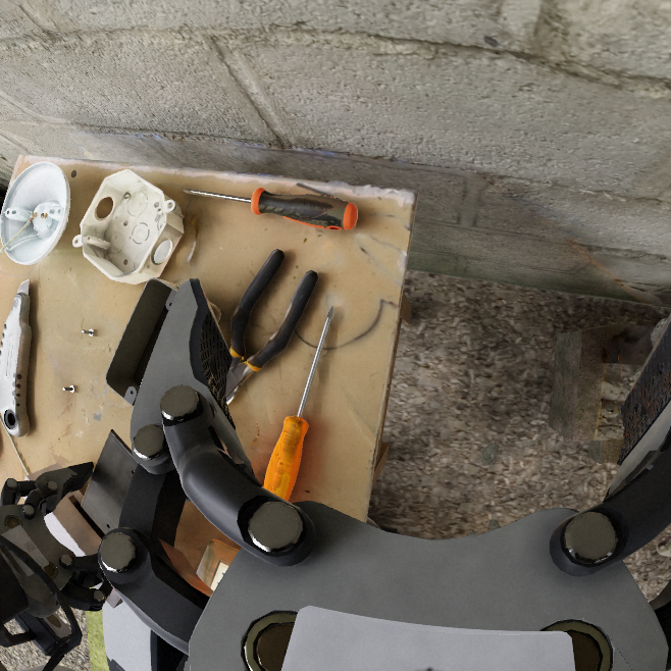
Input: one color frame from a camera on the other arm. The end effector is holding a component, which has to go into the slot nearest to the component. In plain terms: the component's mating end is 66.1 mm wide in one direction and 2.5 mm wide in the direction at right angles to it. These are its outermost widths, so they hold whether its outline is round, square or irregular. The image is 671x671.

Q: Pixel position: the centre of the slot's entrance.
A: [99, 531]

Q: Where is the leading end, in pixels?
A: [105, 533]

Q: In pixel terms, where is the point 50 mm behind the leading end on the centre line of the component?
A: [119, 504]

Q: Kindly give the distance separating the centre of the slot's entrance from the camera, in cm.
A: 47.7 cm

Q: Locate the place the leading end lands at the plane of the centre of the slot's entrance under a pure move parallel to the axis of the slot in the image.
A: [103, 537]

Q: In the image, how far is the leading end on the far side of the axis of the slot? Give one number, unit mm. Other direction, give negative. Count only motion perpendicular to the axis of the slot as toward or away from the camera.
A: -3.3

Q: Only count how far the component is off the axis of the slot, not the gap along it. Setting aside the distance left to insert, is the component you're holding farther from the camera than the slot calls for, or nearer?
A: Nearer

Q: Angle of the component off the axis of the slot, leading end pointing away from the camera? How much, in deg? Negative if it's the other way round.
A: -2

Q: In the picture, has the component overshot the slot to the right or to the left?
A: It has overshot to the right.

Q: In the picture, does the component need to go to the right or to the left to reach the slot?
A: It needs to go to the left.

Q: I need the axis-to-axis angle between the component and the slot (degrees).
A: 2°
